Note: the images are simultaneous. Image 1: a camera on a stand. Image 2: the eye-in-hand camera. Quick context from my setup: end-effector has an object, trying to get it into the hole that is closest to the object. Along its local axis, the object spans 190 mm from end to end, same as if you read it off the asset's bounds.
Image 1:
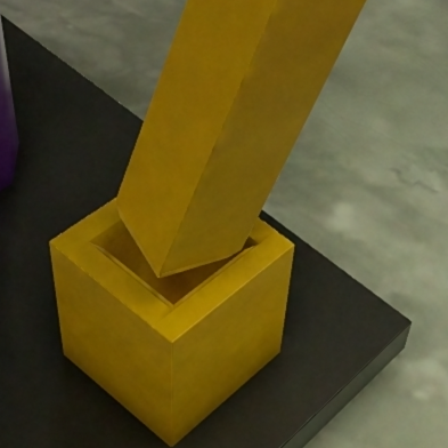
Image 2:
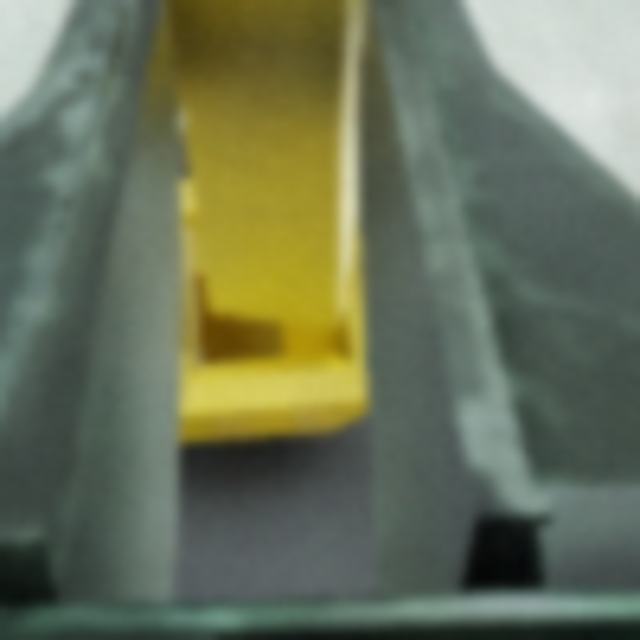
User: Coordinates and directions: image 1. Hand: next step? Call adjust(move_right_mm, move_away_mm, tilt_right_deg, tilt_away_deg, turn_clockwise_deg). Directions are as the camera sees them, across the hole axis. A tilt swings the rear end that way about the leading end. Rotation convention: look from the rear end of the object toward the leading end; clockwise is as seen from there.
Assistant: adjust(0.1, 2.2, -15, 0, -15)

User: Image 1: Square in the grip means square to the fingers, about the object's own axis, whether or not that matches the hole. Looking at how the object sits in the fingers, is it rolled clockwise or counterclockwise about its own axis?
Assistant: clockwise
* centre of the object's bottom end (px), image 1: (174, 237)
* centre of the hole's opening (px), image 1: (175, 242)
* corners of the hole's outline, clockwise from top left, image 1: (93, 241), (176, 184), (254, 243), (173, 306)
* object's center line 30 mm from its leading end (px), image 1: (234, 96)
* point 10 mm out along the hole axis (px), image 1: (175, 199)
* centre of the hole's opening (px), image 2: (264, 289)
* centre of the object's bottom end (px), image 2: (284, 268)
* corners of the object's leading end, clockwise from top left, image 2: (234, 205), (351, 220), (335, 334), (215, 317)
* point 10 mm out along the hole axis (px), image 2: (281, 273)
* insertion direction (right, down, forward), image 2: [-0.17, 0.30, 0.94]
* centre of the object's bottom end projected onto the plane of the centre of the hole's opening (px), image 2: (277, 275)
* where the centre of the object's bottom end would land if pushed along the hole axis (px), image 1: (174, 253)
